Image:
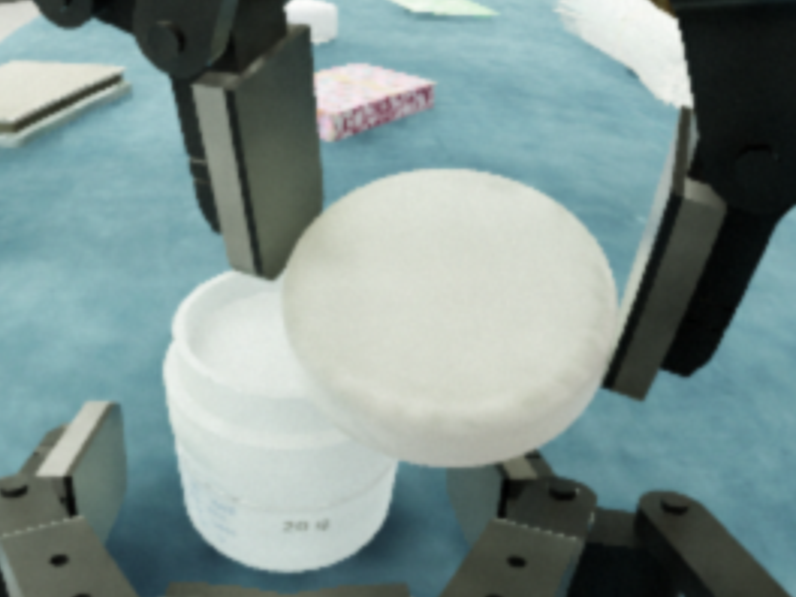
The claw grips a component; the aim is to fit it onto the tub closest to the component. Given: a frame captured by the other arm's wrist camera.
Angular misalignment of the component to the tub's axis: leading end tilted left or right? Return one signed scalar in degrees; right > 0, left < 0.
7
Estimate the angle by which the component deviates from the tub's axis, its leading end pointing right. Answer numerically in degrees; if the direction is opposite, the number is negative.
7
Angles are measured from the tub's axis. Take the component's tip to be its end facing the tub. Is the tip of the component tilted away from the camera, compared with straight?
Yes
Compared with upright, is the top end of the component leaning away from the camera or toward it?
toward
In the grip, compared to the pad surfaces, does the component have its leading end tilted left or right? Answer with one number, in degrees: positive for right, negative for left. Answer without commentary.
1
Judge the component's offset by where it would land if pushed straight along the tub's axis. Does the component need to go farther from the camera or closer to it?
Farther from the camera, by 8.9 mm.
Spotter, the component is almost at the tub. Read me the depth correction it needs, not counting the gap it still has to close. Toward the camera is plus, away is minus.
-8.9 mm
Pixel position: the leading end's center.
(448, 321)
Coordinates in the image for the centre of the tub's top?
(289, 320)
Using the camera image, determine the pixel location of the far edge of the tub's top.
(303, 262)
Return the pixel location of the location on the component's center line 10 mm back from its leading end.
(450, 283)
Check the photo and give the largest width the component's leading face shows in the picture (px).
321 px
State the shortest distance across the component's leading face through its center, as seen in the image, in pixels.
258 px
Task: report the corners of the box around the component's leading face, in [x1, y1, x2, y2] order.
[287, 209, 607, 468]
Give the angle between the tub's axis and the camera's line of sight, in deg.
55 deg
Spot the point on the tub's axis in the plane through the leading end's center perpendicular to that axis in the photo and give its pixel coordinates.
(289, 279)
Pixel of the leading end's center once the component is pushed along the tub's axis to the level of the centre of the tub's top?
(441, 363)
